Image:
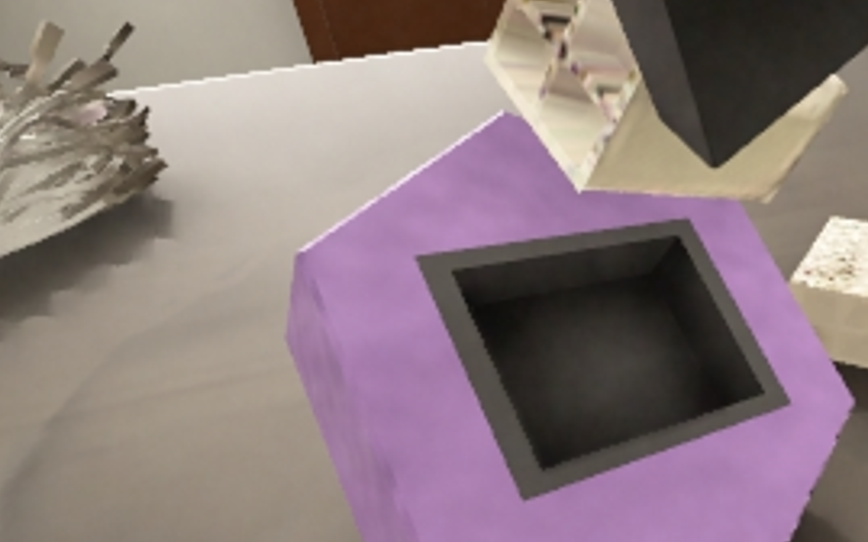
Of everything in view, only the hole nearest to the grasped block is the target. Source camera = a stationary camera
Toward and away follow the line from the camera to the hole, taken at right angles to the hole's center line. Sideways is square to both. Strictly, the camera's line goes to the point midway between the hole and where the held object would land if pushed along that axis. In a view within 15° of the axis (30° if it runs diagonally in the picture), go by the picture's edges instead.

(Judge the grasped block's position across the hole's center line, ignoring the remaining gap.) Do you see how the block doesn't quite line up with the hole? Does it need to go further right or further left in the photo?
It needs to go further right.
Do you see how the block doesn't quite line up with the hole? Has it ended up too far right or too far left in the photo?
It's ended up too far left.
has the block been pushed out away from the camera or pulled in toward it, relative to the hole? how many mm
pushed out away from the camera, 7.5 mm
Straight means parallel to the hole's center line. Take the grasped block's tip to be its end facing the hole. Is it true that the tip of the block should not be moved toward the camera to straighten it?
Yes
